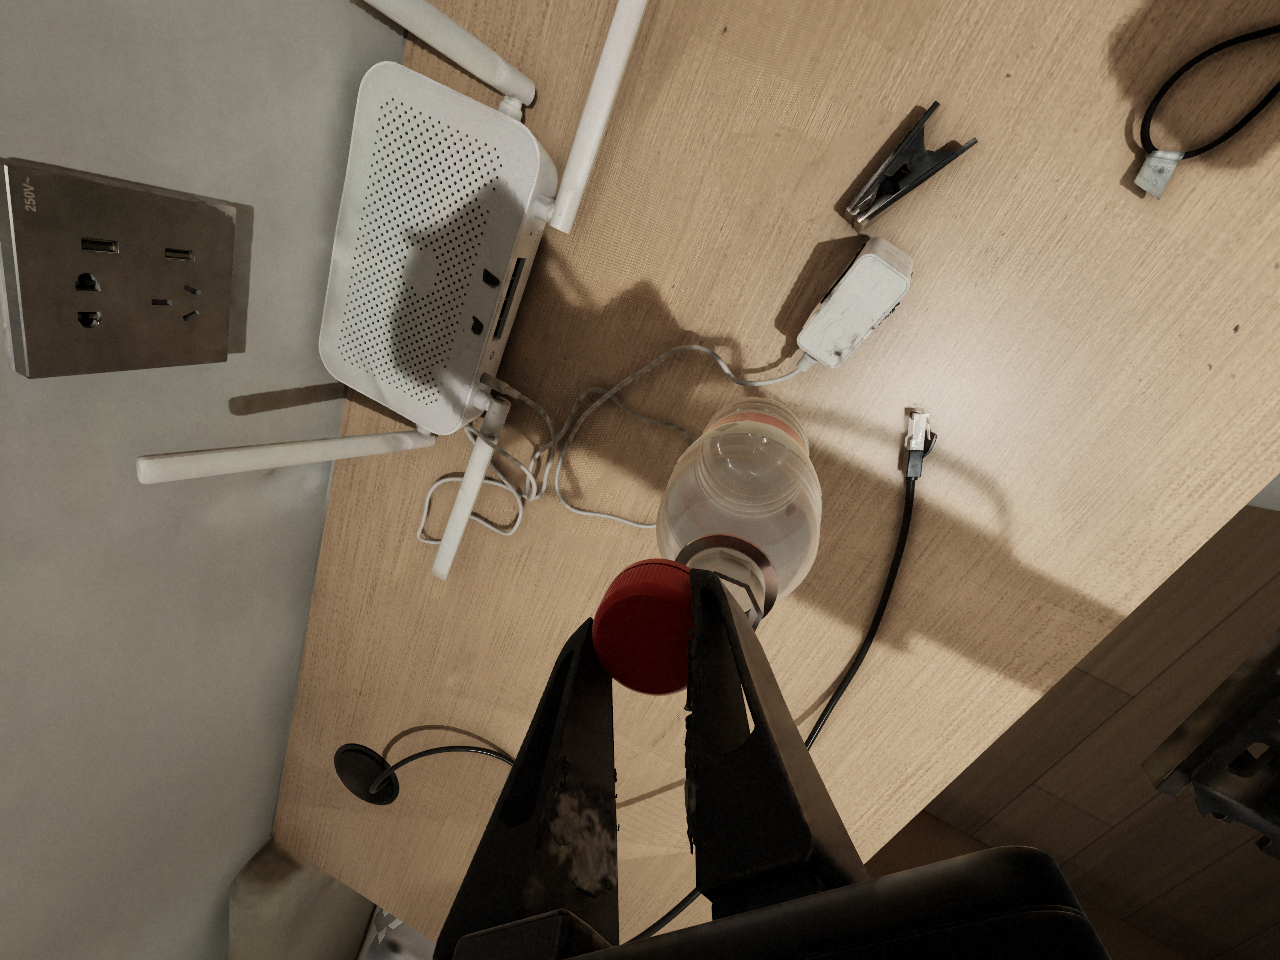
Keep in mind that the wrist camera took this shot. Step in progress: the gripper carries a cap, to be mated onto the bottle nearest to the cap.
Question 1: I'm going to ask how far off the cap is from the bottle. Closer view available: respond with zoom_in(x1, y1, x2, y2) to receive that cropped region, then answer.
zoom_in(520, 440, 820, 740)
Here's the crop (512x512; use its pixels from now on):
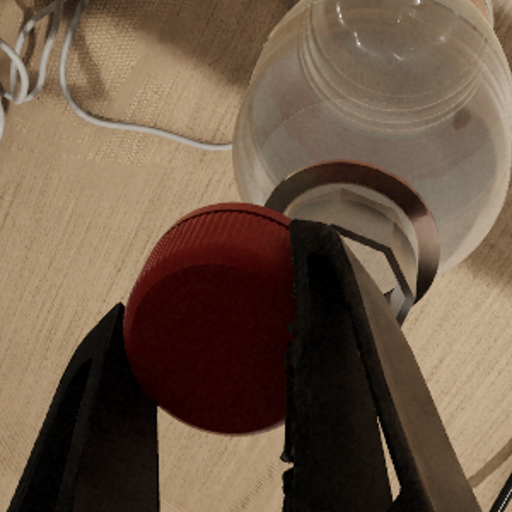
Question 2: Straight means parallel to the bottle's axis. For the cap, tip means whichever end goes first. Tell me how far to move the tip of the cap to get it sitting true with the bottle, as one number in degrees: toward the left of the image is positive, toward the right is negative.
-2°
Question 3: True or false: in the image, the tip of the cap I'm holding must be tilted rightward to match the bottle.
True
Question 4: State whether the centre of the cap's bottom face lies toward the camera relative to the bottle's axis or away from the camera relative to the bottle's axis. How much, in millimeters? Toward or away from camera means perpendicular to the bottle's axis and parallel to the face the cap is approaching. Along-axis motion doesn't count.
0.8 mm toward
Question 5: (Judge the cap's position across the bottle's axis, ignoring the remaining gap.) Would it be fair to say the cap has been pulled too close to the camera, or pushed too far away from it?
pulled
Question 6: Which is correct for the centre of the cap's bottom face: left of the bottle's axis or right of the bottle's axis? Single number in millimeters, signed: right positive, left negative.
-14.5
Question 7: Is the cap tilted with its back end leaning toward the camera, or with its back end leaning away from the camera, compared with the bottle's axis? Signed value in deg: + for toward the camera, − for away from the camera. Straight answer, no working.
6
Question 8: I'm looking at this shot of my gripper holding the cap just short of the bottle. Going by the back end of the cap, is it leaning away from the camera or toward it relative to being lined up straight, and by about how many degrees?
Toward the camera, 6°
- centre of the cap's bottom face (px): [240, 293]
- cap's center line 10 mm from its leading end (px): [229, 325]
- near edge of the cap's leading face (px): [266, 206]
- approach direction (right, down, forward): [0.27, -0.31, 0.91]
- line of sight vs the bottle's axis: 34°
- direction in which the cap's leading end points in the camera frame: [0.21, -0.22, 0.95]
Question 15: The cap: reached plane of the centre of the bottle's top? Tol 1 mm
no
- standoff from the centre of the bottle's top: 10.2 mm
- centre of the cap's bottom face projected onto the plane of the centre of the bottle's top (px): [254, 259]
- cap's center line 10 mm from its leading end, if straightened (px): [225, 330]
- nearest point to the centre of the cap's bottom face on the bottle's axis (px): [327, 329]
